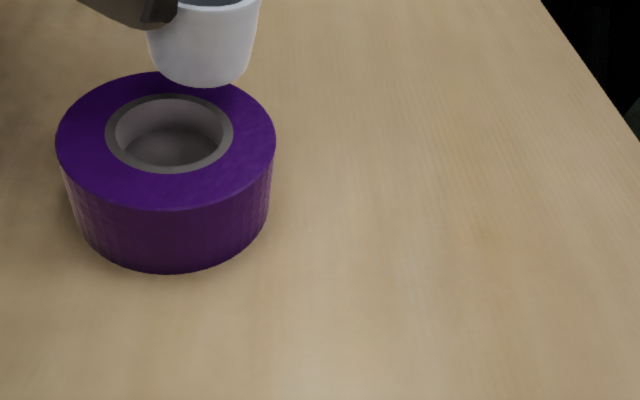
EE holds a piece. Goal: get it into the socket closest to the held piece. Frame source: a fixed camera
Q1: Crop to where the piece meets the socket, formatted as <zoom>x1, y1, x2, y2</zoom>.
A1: <zoom>30, 0, 310, 280</zoom>
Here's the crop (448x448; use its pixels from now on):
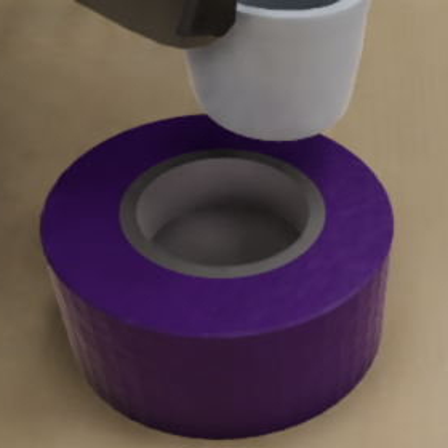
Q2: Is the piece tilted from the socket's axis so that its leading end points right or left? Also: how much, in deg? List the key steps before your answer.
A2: Leading end at (273, 99)
10 mm back along its center line: (273, 45)
If it were straight, that would be at (271, 44)
The difference has a component of 1.2 px right
At about 6.46 px/mm, that's 1.2 / 6.46 = 0.2 mm
Its back end leans asin(0.2 / 10) = 1° that way, so its leading end points left
=> 1° left
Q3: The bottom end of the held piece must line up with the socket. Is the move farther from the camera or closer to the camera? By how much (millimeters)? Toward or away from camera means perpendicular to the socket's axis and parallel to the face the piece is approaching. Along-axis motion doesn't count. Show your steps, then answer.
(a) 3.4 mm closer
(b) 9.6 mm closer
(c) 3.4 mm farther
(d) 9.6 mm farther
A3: Leading end at (273, 99), socket at (225, 208)
Gap along the axis ≈ 15.5 mm
Pushed straight in, it lands at (274, 173)
Its miss has a component of 34.6 px farther from the camera
Scale that way ≈ 3.61 px/mm
Offset = 34.6 / 3.61 = 9.6 mm
=> b
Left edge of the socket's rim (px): (136, 209)
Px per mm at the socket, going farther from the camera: 3.8
